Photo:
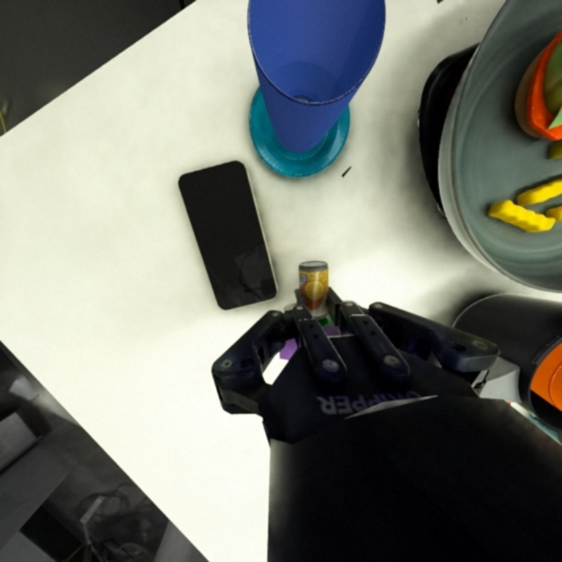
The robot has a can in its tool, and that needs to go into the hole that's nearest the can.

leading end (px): [314, 313]
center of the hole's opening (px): [313, 319]
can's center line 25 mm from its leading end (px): [313, 290]
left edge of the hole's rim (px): [299, 318]
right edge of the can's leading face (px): [328, 313]
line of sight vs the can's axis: 62°
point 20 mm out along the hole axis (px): [314, 300]
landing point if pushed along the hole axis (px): [313, 319]

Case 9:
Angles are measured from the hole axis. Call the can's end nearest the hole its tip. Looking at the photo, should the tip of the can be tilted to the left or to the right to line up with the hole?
To the left.

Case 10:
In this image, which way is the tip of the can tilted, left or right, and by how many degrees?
Right, 4 degrees

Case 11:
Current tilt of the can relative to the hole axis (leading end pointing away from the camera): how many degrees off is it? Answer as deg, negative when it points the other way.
7

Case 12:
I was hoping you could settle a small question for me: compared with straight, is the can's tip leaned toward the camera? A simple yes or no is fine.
No

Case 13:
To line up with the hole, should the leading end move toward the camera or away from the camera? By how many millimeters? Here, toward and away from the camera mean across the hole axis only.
Hard to tell from this view: probably between 5.0 mm toward and 6.0 mm away. I'd look again from closer, or from another side.
